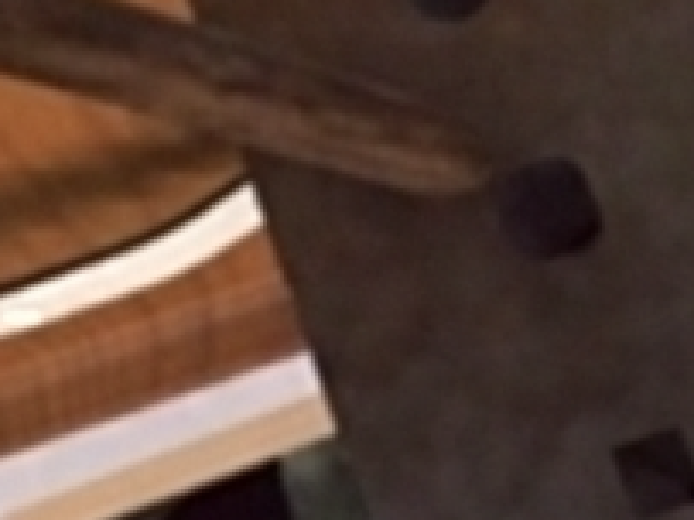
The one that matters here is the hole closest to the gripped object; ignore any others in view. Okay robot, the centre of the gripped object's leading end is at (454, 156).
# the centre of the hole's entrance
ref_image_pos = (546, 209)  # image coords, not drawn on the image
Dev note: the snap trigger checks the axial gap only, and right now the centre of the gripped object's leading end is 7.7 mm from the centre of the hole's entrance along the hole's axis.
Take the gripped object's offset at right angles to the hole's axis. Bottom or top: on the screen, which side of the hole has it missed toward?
top

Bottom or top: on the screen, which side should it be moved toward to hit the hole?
bottom

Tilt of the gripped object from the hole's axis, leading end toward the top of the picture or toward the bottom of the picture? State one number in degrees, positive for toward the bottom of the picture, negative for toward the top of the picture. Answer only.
-7

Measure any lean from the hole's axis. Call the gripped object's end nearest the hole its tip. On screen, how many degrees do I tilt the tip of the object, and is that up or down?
7°, down

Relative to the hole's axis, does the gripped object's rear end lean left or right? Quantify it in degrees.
2° left

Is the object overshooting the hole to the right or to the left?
left

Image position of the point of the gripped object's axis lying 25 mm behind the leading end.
(313, 112)

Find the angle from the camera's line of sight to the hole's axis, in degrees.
23
